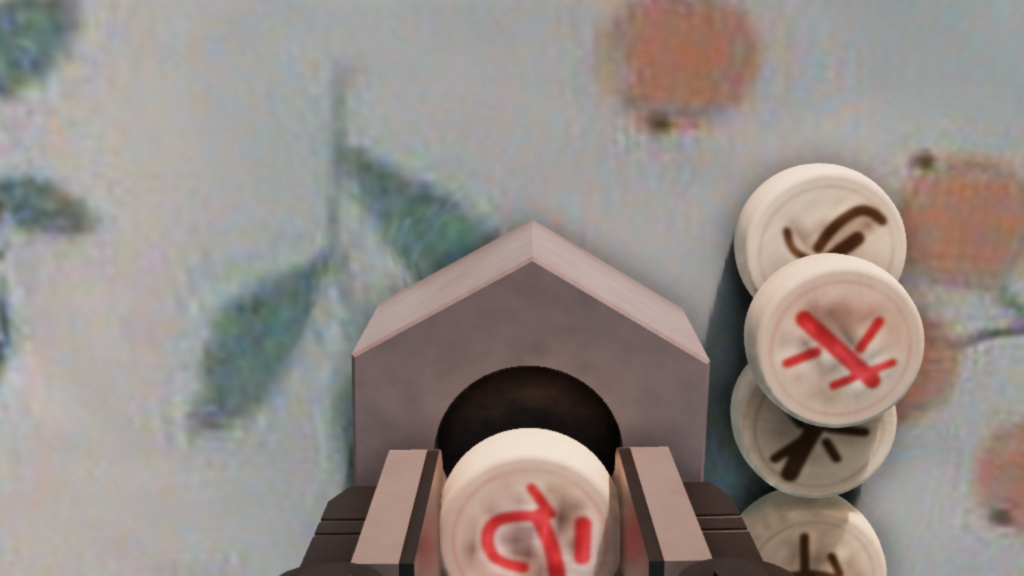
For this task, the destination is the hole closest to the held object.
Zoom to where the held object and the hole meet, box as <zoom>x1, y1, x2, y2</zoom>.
<zoom>300, 206, 670, 576</zoom>
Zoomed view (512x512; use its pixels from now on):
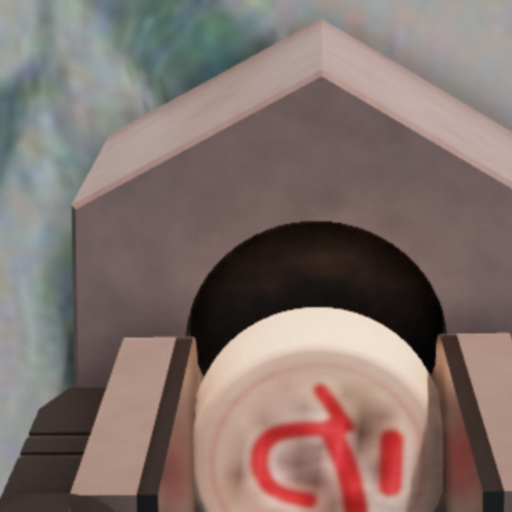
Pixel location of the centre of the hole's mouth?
[316, 346]
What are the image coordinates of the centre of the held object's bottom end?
[317, 420]
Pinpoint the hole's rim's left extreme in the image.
[185, 345]
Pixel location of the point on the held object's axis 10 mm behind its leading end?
[317, 464]
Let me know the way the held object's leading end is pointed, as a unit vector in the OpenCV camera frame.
[0.01, -0.23, 0.97]
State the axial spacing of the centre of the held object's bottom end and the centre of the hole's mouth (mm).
1.5 mm
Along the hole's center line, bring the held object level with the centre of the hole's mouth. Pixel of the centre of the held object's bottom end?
[317, 414]
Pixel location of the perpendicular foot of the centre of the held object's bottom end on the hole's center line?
[316, 352]
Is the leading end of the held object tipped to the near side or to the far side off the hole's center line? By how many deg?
0°
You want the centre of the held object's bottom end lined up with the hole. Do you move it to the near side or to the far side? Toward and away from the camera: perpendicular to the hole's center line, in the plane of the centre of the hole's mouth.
Near side
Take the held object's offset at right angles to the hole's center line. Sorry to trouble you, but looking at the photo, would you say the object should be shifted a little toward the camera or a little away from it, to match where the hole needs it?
toward
